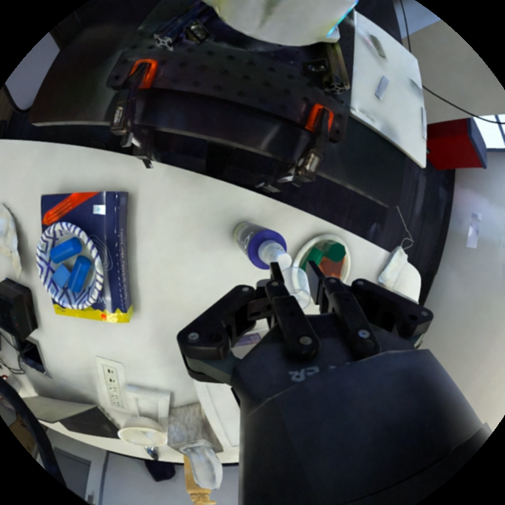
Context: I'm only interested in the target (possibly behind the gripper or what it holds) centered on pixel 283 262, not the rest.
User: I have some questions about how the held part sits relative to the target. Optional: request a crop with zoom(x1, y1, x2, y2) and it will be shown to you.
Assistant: zoom(220, 230, 320, 330)
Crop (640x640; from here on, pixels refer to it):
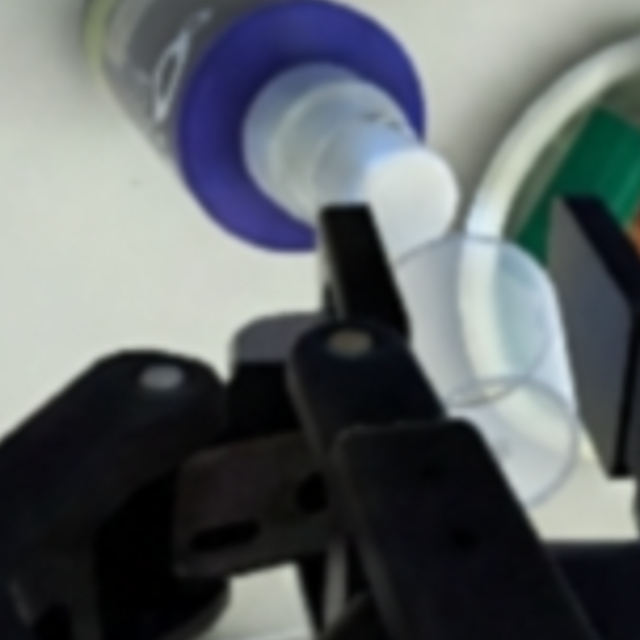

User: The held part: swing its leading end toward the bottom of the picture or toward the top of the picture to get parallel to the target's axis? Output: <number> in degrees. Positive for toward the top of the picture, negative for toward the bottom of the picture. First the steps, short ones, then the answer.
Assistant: Leading end at x=460, y=323
30 mm back along its center line: x=498, y=444
If it were straight, that would be at x=566, y=417
The difference has a component of 22.5 px toward the bottom of the picture
At about 8.05 px/mm, that's 22.5 / 8.05 = 2.8 mm
Its rear end leans asin(2.8 / 30) = 5° that way, so its leading end points toward the top of the picture
=> -5

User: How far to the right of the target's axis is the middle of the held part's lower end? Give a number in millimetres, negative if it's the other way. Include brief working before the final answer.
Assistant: Leading end at x=460, y=323, target at x=407, y=204
Gap along the axis ≈ 36.2 mm
Pushed straight on, it lands at x=366, y=240
Its miss has a component of 40.0 px left
Scale that way ≈ 6.0 px/mm
Offset = 40.0 / 6.0 = 6.7 mm
=> -6.7

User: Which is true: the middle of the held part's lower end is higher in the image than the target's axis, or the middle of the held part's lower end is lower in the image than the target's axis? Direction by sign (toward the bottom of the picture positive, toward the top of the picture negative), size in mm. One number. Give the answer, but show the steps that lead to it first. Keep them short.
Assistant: Leading end at x=460, y=323, target at x=407, y=204
Gap along the axis ≈ 36.2 mm
Pushed straight on, it lands at x=366, y=240
Its miss has a component of 33.0 px toward the bottom of the picture
Scale that way ≈ 6.14 px/mm
Offset = 33.0 / 6.14 = 5.4 mm
=> 5.4

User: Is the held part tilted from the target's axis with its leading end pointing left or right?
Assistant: Right
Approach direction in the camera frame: [-0.23, -0.23, 0.94]
